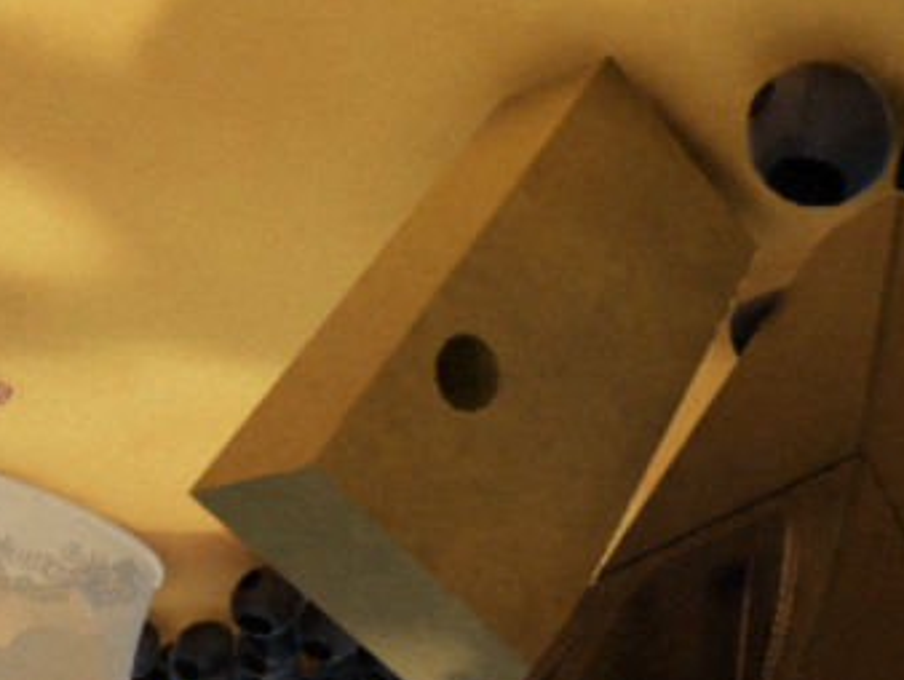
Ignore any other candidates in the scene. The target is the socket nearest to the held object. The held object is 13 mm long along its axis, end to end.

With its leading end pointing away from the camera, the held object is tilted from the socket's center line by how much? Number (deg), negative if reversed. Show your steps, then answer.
If it were straight, the held object would be seen about 51° from end-on
It's seen about 55° from end-on
Its tail end leans 55 - 51 = 4° away from the camera, so its leading end points toward the camera
So: -4
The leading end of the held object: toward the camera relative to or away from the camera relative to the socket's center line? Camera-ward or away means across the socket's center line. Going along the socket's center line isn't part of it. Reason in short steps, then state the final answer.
Leading end at (753, 340), socket at (468, 372)
Gap along the axis ≈ 35.3 mm
Pushed straight in, it lands at (502, 400)
Its miss has a component of 27.7 px away from the camera
Scale that way ≈ 7.42 px/mm
Offset = 27.7 / 7.42 = 3.7 mm
So: away
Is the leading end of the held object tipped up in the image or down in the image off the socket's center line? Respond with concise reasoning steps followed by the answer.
Leading end at (753, 340)
10 mm back along its center line: (838, 309)
If it were straight, that would be at (837, 319)
The difference has a component of 9.8 px up in the image
At about 11.04 px/mm, that's 9.8 / 11.04 = 0.9 mm
Its tail end leans asin(0.9 / 10) = 5° that way, so its leading end points down in the image
So: down
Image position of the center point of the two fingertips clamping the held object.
(900, 247)
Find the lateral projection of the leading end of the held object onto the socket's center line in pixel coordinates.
(719, 307)
